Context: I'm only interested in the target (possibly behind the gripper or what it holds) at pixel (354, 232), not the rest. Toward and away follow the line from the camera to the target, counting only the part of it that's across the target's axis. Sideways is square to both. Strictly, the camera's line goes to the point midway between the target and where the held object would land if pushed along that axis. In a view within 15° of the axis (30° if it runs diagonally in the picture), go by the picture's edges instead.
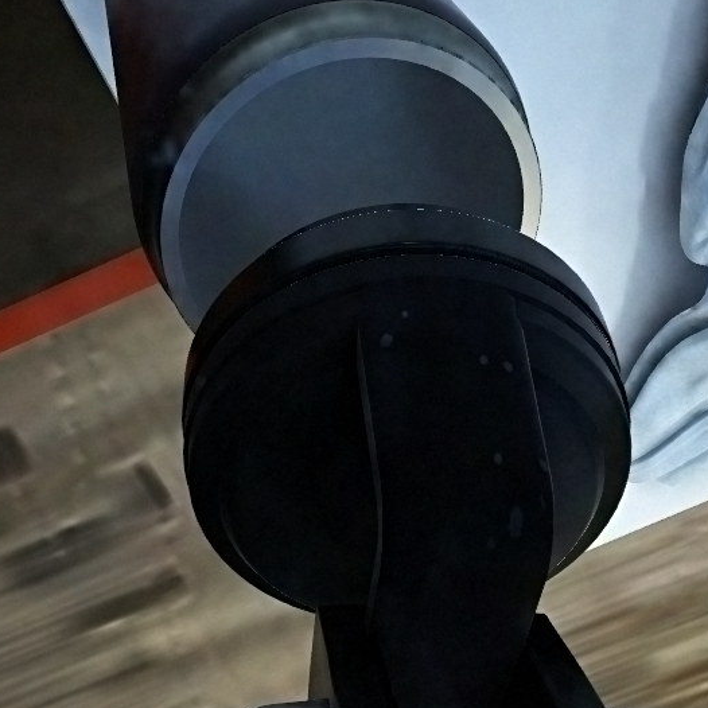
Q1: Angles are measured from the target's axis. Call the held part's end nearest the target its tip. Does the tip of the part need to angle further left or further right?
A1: Further left

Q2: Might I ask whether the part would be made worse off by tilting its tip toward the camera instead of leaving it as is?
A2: Yes

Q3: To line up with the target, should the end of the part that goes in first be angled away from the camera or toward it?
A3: away

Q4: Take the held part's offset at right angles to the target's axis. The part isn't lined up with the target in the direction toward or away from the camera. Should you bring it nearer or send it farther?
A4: Nearer
